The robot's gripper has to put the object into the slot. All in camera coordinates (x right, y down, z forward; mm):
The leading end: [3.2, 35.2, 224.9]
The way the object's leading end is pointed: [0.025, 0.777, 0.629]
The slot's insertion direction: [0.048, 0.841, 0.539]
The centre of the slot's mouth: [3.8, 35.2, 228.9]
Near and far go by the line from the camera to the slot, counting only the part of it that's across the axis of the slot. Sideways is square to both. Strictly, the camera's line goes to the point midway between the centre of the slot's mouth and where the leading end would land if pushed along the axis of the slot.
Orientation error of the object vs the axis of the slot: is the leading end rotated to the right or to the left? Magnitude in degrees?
1.1° left

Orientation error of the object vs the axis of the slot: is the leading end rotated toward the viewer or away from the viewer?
Away

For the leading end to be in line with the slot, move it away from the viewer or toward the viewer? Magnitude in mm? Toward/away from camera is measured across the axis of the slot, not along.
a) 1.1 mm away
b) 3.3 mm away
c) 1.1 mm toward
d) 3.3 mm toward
b

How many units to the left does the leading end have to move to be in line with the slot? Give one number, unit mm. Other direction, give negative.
-0.5
